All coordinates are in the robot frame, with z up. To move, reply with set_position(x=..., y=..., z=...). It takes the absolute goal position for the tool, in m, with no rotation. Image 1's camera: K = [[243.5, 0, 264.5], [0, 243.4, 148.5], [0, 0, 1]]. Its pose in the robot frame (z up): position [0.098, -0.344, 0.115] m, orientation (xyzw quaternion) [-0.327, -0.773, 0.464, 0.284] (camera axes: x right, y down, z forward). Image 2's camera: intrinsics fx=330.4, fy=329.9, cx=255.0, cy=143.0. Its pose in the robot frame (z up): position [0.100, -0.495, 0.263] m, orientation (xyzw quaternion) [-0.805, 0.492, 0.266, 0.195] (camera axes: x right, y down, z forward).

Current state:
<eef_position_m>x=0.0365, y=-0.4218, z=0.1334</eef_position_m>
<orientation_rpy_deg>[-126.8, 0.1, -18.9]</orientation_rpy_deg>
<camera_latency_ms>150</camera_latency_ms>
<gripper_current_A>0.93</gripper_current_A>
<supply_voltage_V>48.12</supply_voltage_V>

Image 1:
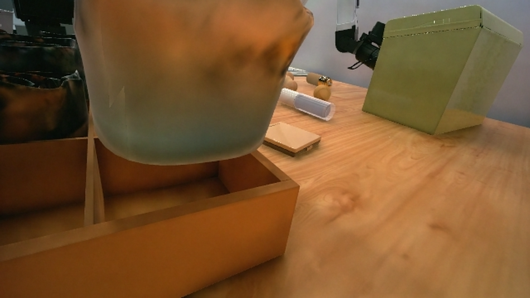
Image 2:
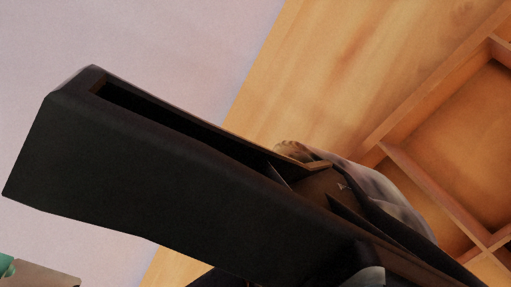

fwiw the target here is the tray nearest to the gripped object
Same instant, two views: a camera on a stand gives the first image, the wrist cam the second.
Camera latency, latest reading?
150 ms
